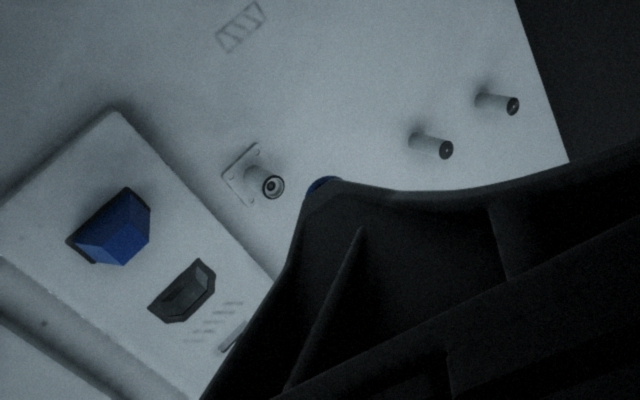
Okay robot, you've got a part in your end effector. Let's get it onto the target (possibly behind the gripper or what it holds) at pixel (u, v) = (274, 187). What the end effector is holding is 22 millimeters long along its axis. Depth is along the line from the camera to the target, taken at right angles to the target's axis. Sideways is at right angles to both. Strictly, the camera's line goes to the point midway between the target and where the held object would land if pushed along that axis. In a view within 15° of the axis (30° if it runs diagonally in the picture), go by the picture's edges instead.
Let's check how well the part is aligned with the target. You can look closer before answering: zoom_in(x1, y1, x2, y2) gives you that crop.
zoom_in(220, 90, 370, 240)
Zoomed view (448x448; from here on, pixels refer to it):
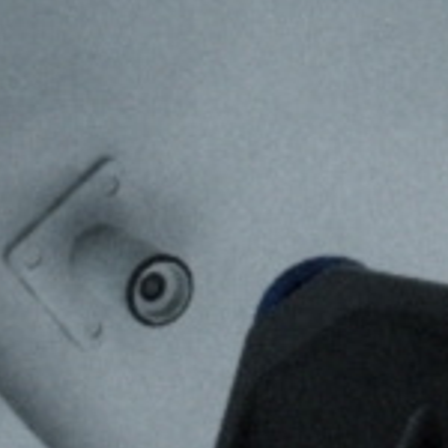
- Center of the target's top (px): [161, 292]
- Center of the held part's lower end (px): [320, 322]
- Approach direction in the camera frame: [-0.53, -0.28, 0.80]
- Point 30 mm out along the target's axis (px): [306, 373]

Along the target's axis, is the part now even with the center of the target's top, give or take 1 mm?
No
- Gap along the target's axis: 28.5 mm
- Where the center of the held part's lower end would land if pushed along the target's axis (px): [181, 251]
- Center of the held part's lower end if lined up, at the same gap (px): [298, 368]

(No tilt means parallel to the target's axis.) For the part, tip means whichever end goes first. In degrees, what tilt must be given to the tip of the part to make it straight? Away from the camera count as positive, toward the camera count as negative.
-9.9°

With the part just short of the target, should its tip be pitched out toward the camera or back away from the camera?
Out toward the camera

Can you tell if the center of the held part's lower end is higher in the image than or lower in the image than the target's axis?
Higher

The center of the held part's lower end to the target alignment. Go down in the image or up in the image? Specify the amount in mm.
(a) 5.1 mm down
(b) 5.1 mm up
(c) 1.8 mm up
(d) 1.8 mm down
a

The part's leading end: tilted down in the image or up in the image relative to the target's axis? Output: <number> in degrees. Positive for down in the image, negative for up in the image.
-11.4

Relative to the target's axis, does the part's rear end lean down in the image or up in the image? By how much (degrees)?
11.4° down
